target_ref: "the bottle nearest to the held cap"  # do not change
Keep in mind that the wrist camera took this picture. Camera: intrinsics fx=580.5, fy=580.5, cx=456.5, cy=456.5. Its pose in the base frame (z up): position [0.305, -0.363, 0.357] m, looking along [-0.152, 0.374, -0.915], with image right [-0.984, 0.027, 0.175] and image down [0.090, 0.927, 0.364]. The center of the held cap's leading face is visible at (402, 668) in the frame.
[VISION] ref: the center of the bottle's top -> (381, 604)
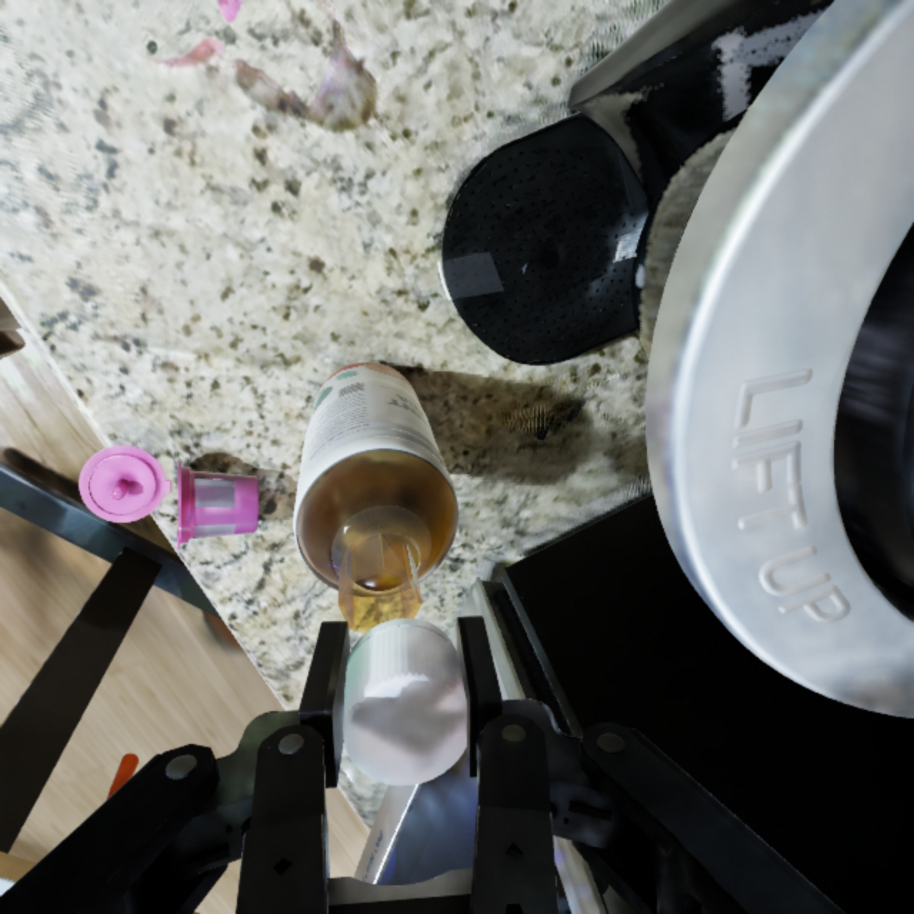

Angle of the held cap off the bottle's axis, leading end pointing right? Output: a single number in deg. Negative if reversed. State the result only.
+1

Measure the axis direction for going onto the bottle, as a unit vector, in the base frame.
[0.00, 0.00, -1.00]

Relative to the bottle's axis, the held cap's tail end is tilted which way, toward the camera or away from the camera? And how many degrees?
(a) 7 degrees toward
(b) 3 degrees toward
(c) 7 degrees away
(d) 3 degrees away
a

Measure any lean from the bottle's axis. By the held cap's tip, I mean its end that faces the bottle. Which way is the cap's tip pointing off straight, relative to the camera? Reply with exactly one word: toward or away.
away

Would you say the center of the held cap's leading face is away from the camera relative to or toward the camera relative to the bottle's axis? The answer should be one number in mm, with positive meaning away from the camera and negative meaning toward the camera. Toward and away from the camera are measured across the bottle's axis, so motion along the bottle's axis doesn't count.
+2.8

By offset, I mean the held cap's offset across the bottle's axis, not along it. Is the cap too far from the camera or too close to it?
Too far from the camera, by 2.8 mm.

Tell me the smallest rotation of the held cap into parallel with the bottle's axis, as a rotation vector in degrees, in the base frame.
[-7, -1, 0]

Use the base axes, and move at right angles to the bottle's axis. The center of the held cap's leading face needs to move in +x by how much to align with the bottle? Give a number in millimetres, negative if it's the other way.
+4.2

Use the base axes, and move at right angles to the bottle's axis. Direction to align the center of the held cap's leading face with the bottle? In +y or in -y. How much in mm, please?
2.7 mm -y

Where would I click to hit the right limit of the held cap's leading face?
(459, 660)

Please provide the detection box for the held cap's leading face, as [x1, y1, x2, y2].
[345, 617, 458, 717]

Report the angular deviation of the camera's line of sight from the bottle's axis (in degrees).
36

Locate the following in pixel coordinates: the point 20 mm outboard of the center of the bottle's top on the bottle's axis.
(385, 647)

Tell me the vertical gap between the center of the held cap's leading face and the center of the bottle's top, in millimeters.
26.4

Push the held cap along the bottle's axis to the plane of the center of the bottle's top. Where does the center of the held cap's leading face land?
(395, 609)

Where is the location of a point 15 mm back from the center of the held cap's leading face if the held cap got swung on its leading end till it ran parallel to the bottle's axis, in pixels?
(408, 711)

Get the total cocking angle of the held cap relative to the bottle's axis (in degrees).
7
